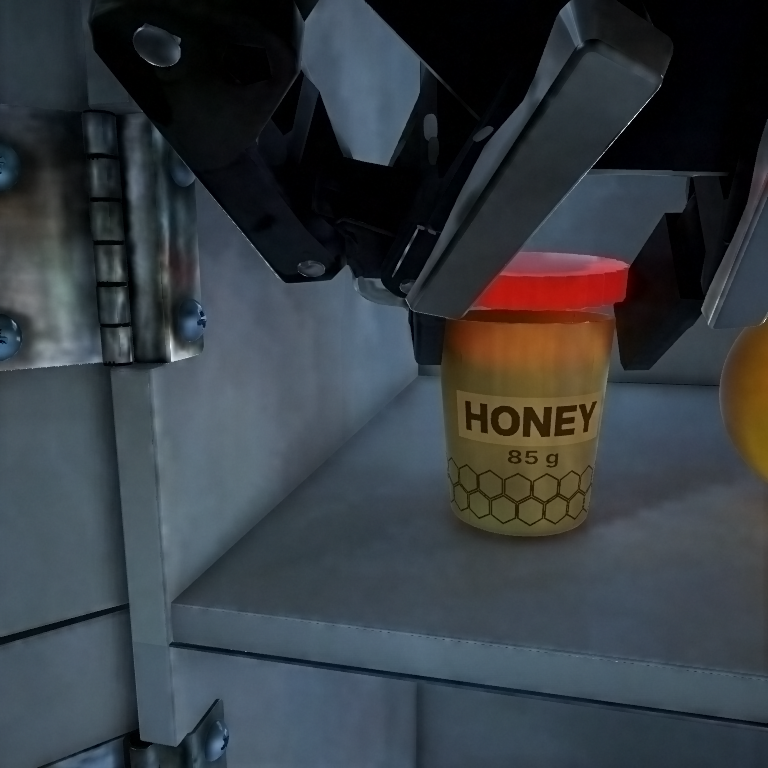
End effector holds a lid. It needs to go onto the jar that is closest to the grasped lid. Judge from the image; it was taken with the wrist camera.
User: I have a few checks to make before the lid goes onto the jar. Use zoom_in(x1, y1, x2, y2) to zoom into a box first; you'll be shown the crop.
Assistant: zoom_in(370, 140, 680, 450)
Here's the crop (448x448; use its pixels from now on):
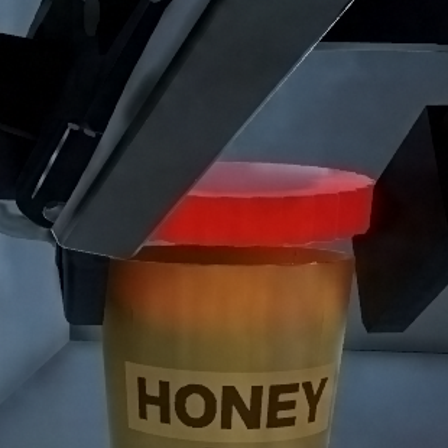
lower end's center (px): (225, 220)
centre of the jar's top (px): (222, 253)
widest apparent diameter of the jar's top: 260 px
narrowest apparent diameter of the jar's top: 21 px
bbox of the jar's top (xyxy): [96, 243, 356, 265]
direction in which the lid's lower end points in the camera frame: [0.01, 0.95, 0.30]
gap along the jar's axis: 5.7 mm
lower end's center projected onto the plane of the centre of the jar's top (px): (224, 251)
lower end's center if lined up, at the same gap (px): (223, 221)
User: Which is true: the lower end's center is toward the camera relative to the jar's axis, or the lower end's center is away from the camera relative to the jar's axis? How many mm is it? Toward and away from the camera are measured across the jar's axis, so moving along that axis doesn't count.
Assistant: Can't tell exactly from this view: probably between 5.0 mm toward and 8.0 mm away. I'd look again from closer, or from another side.
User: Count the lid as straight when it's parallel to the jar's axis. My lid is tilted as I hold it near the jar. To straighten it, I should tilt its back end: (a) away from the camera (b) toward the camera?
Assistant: a
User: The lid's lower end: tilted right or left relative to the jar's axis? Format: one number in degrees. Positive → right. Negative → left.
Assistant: -1
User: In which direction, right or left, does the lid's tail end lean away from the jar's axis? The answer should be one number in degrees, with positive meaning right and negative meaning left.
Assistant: 1
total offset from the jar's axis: 2.9 mm
